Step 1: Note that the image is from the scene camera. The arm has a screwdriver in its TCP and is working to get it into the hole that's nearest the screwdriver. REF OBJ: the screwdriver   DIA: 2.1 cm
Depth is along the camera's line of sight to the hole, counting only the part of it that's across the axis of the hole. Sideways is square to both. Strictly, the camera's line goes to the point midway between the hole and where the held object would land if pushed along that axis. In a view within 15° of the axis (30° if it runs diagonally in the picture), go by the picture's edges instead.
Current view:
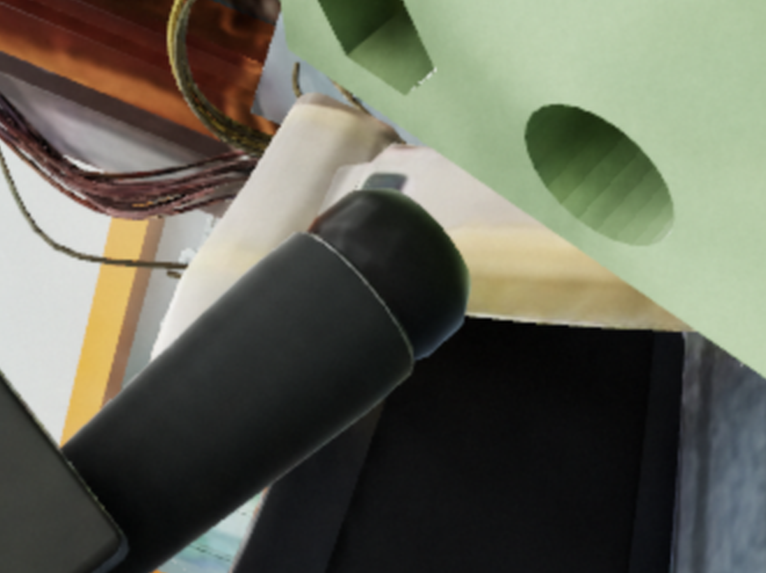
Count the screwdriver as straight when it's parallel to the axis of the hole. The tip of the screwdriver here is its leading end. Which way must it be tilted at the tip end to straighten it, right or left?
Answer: left

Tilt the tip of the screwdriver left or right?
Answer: Left

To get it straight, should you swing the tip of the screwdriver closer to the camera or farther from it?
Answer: farther

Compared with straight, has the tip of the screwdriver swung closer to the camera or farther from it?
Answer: closer

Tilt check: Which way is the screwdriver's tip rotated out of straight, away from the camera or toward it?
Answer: The tip is rotated 4° toward the camera.

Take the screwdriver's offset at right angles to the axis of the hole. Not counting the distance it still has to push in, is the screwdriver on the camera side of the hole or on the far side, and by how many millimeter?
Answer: On the far side, 6.5 mm.

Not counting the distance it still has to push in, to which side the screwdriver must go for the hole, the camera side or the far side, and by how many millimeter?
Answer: To the camera side, 6.5 mm.

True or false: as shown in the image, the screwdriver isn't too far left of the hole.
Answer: False
